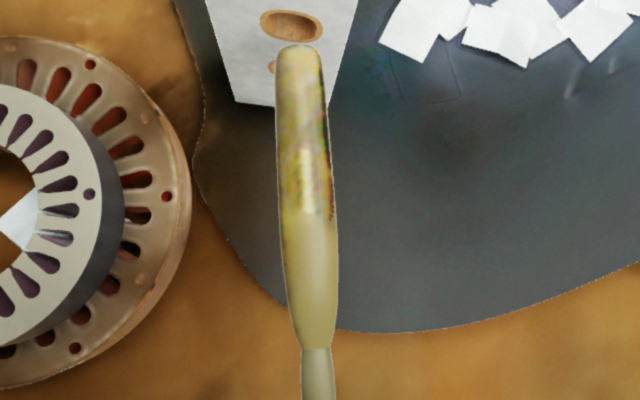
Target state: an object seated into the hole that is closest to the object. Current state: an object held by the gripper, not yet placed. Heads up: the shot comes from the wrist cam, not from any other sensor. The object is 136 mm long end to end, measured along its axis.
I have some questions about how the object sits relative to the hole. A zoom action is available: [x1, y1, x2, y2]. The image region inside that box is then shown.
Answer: [100, 0, 370, 270]
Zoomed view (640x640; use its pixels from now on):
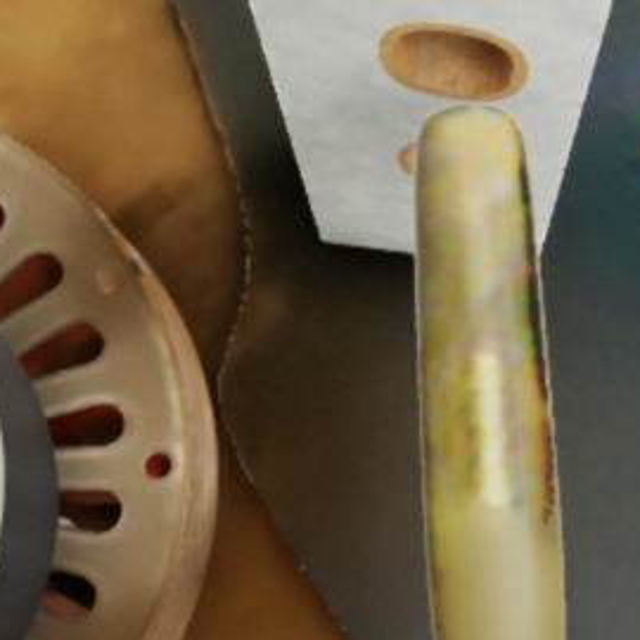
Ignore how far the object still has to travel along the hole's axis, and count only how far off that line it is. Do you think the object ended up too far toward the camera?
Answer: Yes
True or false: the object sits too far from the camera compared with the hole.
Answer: False
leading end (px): [468, 121]
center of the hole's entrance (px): [453, 64]
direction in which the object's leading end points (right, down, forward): [-0.06, -0.99, 0.14]
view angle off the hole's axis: 59°
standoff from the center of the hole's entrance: 8.9 mm
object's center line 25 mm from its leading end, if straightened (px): [441, 345]
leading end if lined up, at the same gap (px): [444, 137]
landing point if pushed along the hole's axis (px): [477, 45]
